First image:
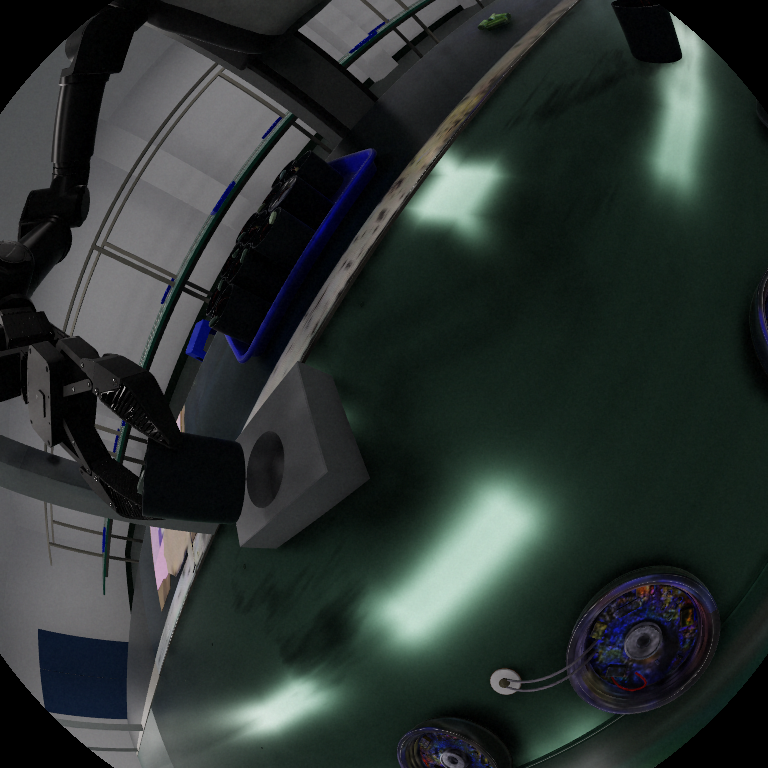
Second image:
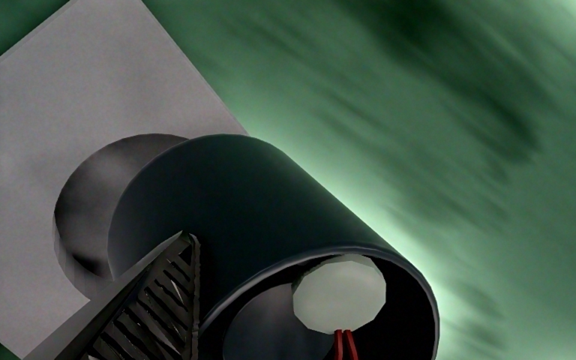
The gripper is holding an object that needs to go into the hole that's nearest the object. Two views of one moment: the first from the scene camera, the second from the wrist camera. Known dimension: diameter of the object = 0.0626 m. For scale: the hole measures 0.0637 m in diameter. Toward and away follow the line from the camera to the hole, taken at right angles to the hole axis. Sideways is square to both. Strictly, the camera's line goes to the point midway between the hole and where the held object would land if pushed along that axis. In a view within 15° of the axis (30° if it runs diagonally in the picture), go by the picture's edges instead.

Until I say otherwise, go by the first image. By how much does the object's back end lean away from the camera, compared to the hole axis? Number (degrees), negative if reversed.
8

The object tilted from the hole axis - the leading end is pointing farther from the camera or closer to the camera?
Closer

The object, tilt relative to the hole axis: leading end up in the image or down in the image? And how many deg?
Up, 4°

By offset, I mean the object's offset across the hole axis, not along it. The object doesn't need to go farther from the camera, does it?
Yes, it does.

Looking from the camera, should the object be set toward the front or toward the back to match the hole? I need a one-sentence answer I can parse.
It should be set toward the back.
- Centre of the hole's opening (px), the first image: (263, 469)
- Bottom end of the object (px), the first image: (234, 482)
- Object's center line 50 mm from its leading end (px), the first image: (169, 474)
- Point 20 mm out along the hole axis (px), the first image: (241, 464)
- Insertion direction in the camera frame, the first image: [0.65, 0.31, 0.69]
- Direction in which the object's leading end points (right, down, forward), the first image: [0.75, 0.21, 0.62]
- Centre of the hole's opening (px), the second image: (154, 228)
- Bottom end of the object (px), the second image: (213, 230)
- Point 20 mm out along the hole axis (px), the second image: (163, 250)
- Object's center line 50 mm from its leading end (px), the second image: (278, 328)
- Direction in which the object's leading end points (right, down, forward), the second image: [-0.40, -0.38, 0.84]
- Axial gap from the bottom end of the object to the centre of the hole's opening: 26.0 mm
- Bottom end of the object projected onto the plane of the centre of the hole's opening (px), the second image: (197, 204)
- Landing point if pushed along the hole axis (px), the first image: (264, 487)
